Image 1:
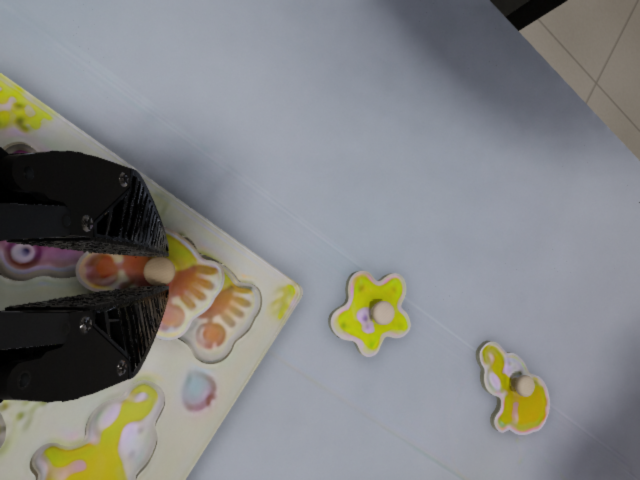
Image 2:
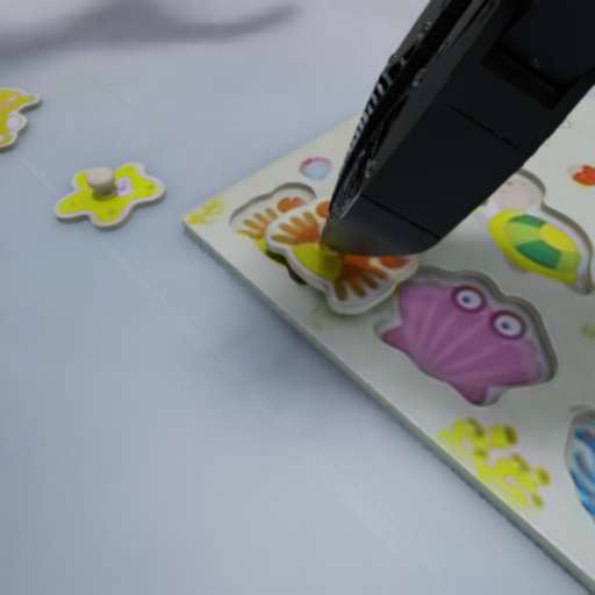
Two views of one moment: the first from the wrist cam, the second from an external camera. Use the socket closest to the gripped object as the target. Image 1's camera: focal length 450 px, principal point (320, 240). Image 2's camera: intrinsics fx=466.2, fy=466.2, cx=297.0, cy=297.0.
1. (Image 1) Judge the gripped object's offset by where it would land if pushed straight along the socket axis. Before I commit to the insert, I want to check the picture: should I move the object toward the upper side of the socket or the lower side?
Move it toward the lower side in the picture.

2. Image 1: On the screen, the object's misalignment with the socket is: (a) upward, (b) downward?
(a) upward

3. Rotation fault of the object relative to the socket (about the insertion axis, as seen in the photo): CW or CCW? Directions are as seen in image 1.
CW

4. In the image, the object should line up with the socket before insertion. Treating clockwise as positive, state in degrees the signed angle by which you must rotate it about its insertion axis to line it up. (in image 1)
-2°

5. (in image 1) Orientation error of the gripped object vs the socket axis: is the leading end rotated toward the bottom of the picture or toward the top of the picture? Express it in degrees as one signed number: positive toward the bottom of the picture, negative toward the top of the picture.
0
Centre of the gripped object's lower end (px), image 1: (153, 273)
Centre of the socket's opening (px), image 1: (195, 301)
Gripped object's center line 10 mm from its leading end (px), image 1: (154, 274)
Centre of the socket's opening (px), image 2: (300, 227)
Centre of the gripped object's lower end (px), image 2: (339, 251)
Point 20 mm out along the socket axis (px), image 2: (299, 191)
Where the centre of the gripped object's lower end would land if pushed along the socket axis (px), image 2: (339, 255)
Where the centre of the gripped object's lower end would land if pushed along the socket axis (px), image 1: (153, 273)
